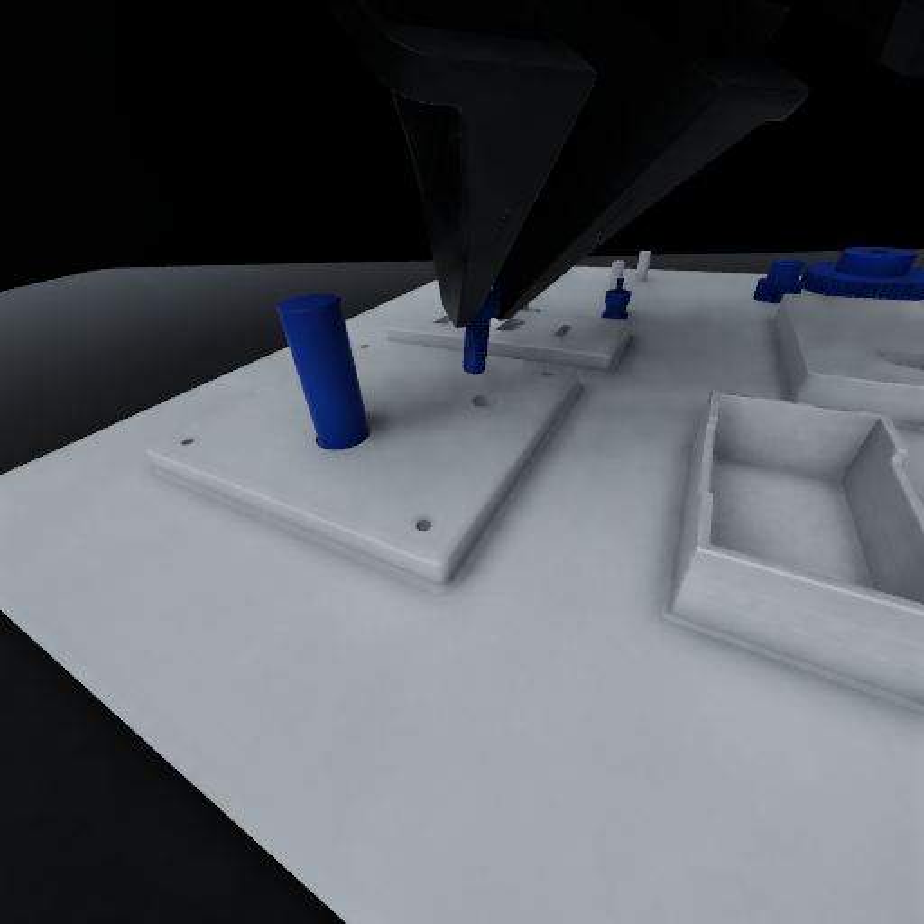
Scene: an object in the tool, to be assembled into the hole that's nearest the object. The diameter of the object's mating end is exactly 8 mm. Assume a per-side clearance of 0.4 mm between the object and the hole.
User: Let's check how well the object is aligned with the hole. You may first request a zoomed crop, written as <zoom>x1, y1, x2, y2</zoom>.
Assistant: <zoom>370, 280, 560, 470</zoom>
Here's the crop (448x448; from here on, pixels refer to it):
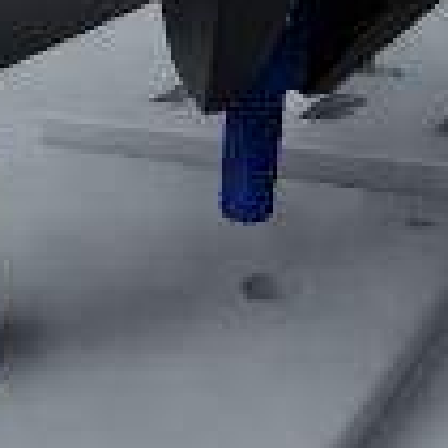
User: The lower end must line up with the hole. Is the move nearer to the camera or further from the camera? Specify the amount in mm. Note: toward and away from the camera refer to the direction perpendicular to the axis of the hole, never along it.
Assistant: Nearer, 5.2 mm
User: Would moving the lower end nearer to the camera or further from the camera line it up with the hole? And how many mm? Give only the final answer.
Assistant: Nearer, 5.2 mm
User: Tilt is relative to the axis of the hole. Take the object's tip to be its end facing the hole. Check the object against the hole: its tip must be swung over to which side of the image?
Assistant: Right
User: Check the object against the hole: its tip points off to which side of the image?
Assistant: Left
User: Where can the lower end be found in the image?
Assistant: (245,209)
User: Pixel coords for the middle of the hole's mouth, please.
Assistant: (272,285)
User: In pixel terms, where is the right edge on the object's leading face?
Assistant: (273,210)
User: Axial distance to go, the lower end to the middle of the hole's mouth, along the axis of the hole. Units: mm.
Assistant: 10.0 mm
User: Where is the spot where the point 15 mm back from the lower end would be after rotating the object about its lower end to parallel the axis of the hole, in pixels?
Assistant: (241,107)
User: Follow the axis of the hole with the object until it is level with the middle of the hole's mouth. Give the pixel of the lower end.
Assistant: (248,270)
